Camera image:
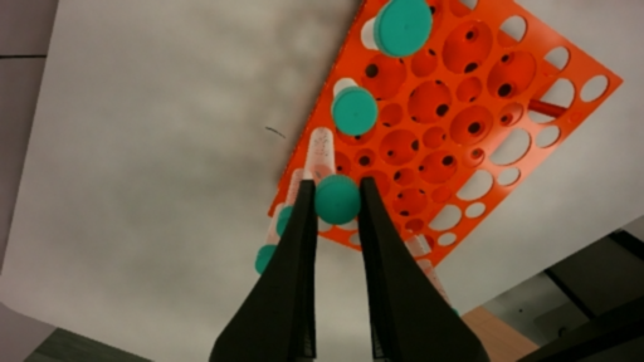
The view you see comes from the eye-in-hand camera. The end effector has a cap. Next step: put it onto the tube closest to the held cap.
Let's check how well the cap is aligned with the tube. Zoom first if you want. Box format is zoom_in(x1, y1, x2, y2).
zoom_in(270, 120, 400, 250)
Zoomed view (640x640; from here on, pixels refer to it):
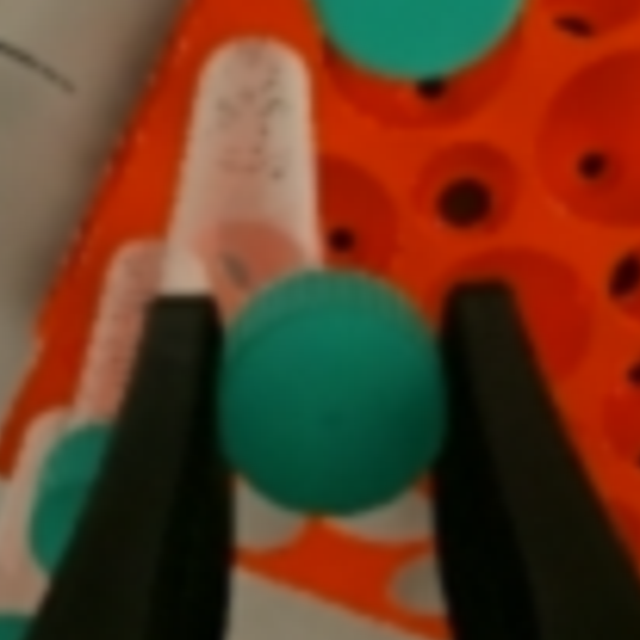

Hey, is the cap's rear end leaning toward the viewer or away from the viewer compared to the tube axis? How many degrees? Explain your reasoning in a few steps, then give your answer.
Leading end at [329, 373]
10 mm back along its center line: [330, 416]
If it were straight, that would be at [333, 434]
The difference has a component of 17.4 px toward the viewer
At about 9.4 px/mm, that's 17.4 / 9.4 = 1.9 mm
Its rear end leans asin(1.9 / 10) = 11° that way, so its leading end points away from the viewer
So: Toward, 11°

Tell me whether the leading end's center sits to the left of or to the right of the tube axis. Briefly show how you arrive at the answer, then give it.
Leading end at [329, 373], tube at [241, 285]
Gap along the axis ≈ 14.3 mm
Pushed straight on, it lands at [324, 301]
Its miss has a component of 83.0 px to the right
Scale that way ≈ 9.58 px/mm
Offset = 83.0 / 9.58 = 8.7 mm
So: Right

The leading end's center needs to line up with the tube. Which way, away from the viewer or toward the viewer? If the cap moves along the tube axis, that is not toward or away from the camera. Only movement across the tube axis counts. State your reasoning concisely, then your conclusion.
Leading end at [329, 373], tube at [241, 285]
Gap along the axis ≈ 14.3 mm
Pushed straight on, it lands at [324, 301]
Its miss has a component of 15.7 px away from the viewer
Scale that way ≈ 8.33 px/mm
Offset = 15.7 / 8.33 = 1.9 mm
So: Toward
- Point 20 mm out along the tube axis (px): [234, 390]
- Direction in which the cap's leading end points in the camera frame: [0.05, -0.31, 0.95]
